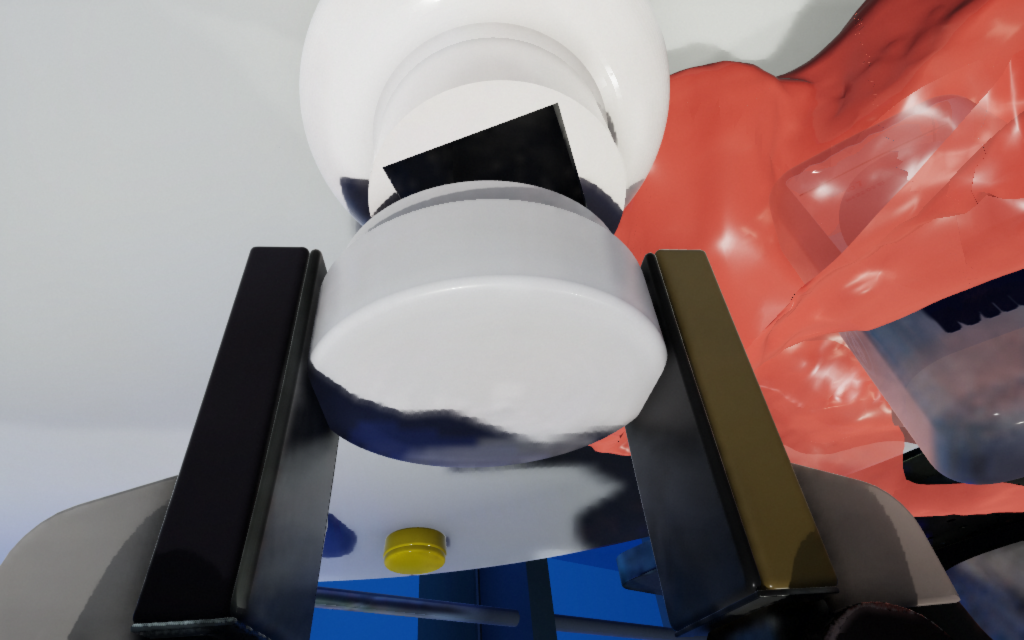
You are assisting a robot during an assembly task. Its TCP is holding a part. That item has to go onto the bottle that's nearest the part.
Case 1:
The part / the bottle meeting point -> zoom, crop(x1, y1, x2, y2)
crop(250, 0, 750, 500)
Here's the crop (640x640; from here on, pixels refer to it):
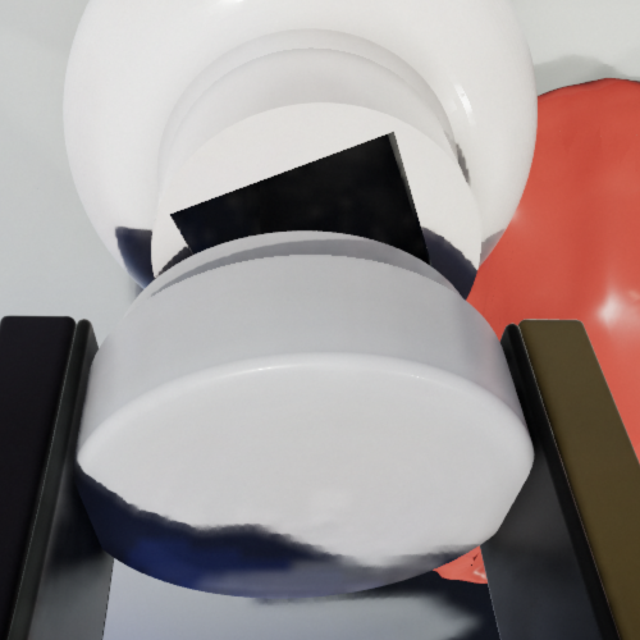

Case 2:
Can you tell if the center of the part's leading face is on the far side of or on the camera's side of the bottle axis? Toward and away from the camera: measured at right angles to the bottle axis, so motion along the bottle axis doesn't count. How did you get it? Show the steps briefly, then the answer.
Leading end at [299, 376], bottle at [319, 269]
Gap along the axis ≈ 5.2 mm
Pushed straight on, it lands at [297, 343]
Its miss has a component of 71.6 px away from the camera
Scale that way ≈ 7.92 px/mm
Offset = 71.6 / 7.92 = 9.0 mm
Answer: far side

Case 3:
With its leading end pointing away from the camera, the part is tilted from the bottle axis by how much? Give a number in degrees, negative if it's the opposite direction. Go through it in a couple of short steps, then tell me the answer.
If it were straight, the part would be seen about 42° from end-on
It's seen about 50° from end-on
Its rear end leans 50 - 42 = 8° away from the camera, so its leading end points towards the camera
Answer: -8

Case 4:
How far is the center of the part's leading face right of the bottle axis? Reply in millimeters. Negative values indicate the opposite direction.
-2.9
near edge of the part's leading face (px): [282, 231]
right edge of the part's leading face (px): [476, 361]
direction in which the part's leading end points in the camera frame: [-0.08, -0.79, 0.60]
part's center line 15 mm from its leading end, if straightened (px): [307, 493]
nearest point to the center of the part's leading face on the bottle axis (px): [322, 301]
